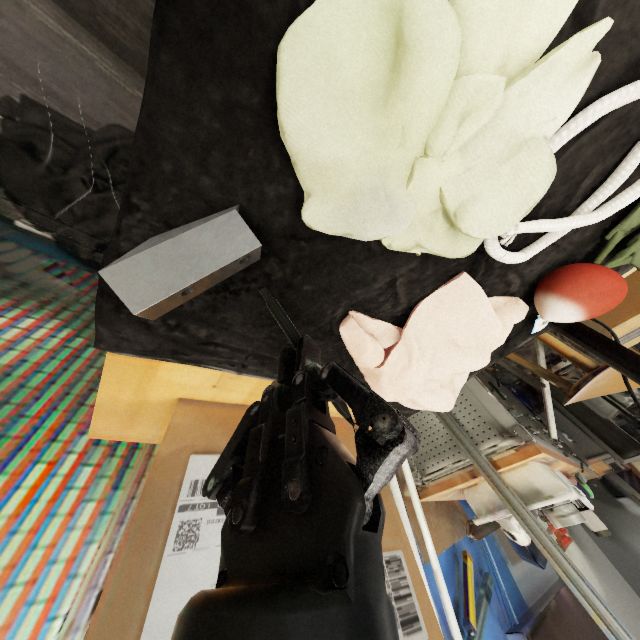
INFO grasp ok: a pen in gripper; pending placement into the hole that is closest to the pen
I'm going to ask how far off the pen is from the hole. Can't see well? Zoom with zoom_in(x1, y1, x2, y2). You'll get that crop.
zoom_in(200, 230, 300, 330)
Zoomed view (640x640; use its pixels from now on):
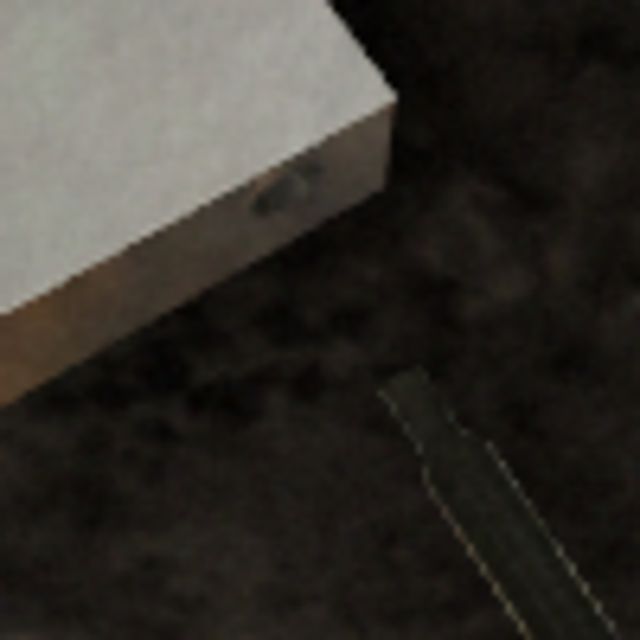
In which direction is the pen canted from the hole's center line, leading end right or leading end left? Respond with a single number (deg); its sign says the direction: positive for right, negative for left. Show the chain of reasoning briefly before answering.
Leading end at (400, 379)
30 mm back along its center line: (526, 568)
If it were straight, that would be at (537, 561)
The difference has a component of 12.4 px left
At about 7.52 px/mm, that's 12.4 / 7.52 = 1.6 mm
Its tail end leans asin(1.6 / 30) = 3° that way, so its leading end points right
Final answer: +3
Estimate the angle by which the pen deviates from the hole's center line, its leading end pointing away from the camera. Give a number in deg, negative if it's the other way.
+1
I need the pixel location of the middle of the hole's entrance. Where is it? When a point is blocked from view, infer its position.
(288, 189)
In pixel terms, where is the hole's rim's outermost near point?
(279, 176)
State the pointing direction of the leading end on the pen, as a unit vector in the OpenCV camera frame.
[-0.55, -0.83, -0.07]
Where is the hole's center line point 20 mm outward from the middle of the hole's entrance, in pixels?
(384, 317)
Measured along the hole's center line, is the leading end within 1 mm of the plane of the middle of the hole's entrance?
No
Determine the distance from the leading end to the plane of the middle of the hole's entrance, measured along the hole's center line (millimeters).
27.1 mm
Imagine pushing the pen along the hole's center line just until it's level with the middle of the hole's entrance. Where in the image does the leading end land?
(272, 209)
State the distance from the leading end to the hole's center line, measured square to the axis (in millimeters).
4.2 mm
